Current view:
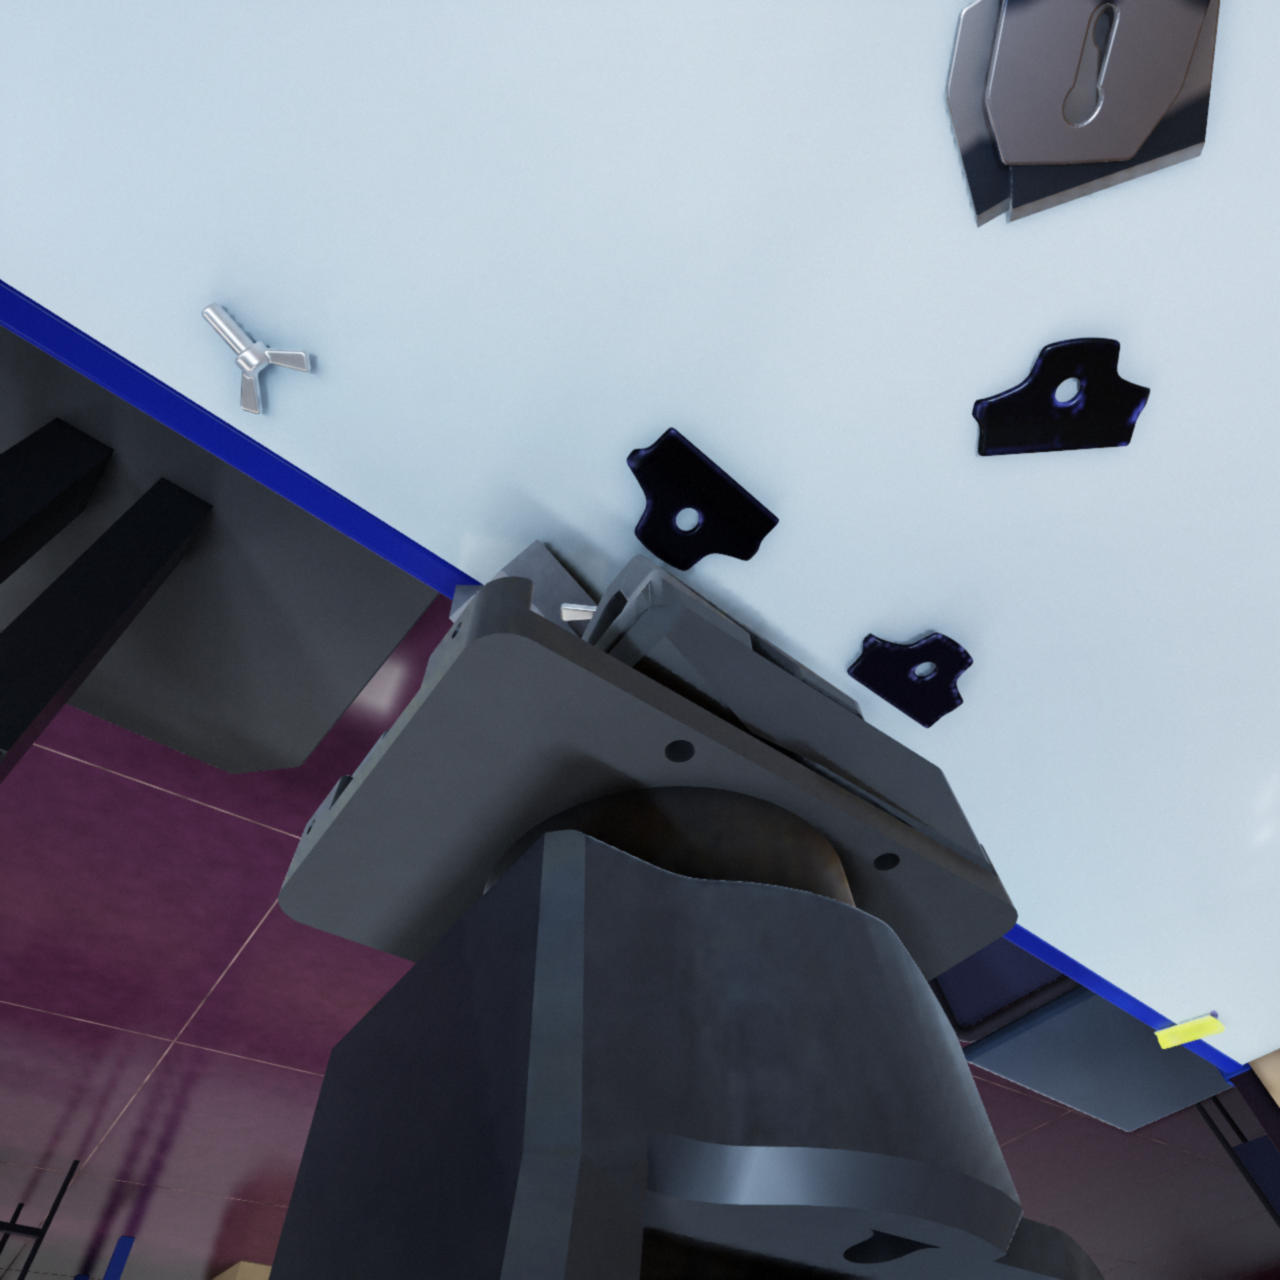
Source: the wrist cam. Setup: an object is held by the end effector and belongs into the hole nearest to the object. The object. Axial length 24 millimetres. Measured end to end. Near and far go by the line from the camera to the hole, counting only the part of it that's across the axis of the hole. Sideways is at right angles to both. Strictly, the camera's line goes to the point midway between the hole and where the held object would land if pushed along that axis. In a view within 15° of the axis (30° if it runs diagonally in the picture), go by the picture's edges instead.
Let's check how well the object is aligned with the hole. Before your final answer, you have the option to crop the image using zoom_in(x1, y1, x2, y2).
zoom_in(510, 510, 720, 720)
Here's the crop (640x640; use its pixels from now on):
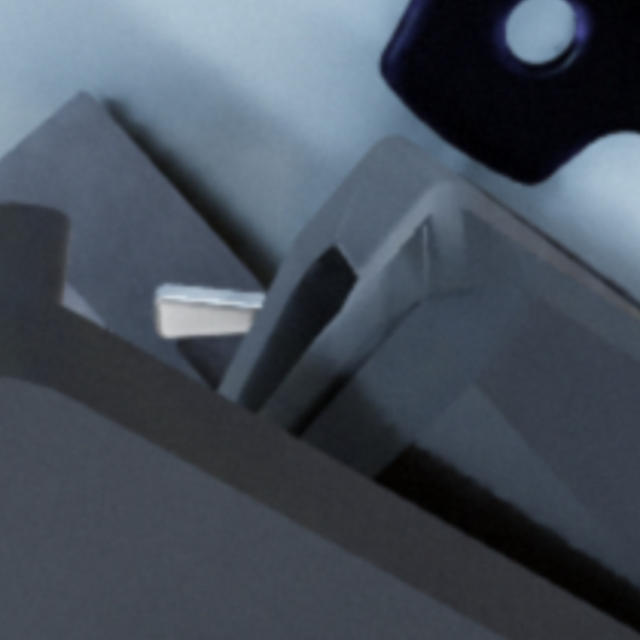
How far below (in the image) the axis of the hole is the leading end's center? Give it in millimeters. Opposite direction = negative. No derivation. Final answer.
-4.2
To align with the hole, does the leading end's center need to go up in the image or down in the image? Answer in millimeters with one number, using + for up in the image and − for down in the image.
-4.2
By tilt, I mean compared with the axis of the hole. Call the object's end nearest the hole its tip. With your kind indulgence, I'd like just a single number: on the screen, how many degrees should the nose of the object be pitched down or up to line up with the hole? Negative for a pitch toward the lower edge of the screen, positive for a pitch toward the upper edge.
+6.8°
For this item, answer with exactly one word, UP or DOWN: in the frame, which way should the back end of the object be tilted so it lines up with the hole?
DOWN
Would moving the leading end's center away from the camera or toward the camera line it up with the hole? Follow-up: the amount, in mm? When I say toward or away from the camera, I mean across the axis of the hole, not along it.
Away, 4.9 mm
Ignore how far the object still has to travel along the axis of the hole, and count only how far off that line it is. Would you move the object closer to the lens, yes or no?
No
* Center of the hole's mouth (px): [282, 419]
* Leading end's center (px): [245, 388]
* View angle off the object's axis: 52.1°
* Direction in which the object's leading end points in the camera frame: [-0.60, 0.55, 0.58]
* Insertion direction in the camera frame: [-0.65, 0.45, 0.61]
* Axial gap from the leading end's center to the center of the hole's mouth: 2.8 mm
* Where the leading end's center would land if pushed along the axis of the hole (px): [226, 401]
